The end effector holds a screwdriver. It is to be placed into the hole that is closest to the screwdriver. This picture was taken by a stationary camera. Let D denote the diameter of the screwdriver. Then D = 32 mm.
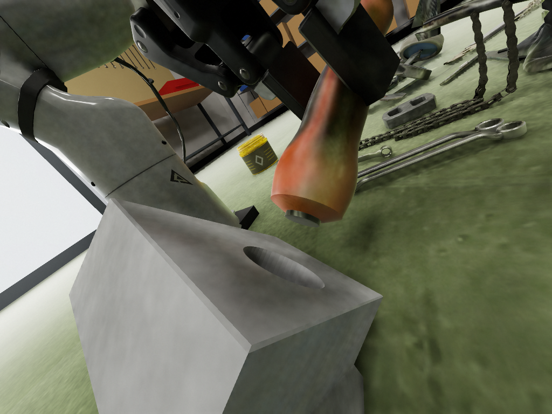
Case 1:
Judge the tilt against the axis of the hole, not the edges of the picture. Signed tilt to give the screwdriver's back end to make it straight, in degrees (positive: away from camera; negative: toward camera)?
-12°
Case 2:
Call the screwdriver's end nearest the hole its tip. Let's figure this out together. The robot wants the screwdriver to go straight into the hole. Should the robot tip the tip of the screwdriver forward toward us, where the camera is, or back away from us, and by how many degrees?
Back away from us, 12 degrees.
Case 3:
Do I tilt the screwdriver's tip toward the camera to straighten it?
No.
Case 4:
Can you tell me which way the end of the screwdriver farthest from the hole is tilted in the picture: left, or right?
Left
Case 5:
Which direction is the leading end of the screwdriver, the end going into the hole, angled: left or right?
right
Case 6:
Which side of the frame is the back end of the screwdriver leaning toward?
Left
